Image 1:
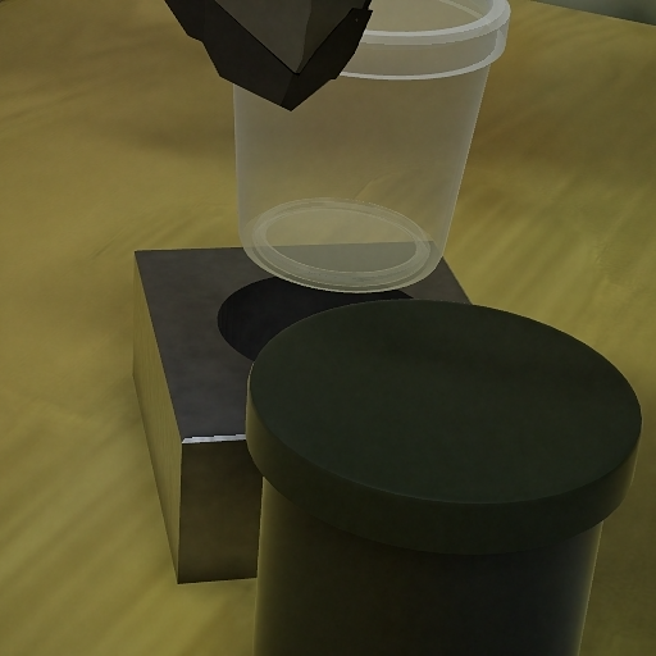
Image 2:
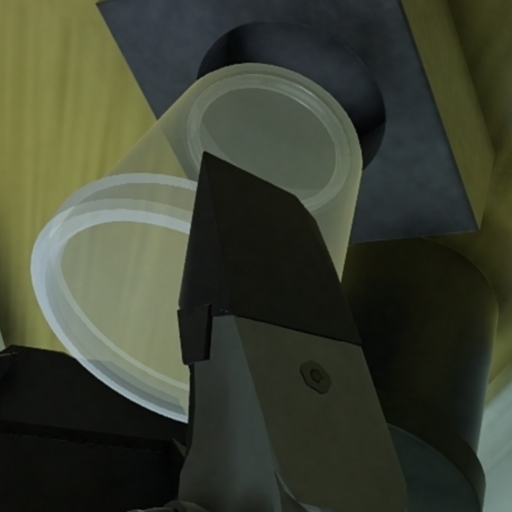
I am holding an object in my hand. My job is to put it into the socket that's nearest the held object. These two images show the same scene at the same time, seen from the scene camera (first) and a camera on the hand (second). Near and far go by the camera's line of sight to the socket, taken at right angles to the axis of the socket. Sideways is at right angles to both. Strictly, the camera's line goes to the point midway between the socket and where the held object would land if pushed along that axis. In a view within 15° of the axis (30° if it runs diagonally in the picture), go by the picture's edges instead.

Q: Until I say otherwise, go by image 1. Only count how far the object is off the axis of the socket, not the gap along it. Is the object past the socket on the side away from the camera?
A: Yes
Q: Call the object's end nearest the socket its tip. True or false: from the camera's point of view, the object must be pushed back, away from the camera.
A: False
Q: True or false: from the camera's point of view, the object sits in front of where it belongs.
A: False
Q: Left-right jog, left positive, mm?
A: 1.4 mm
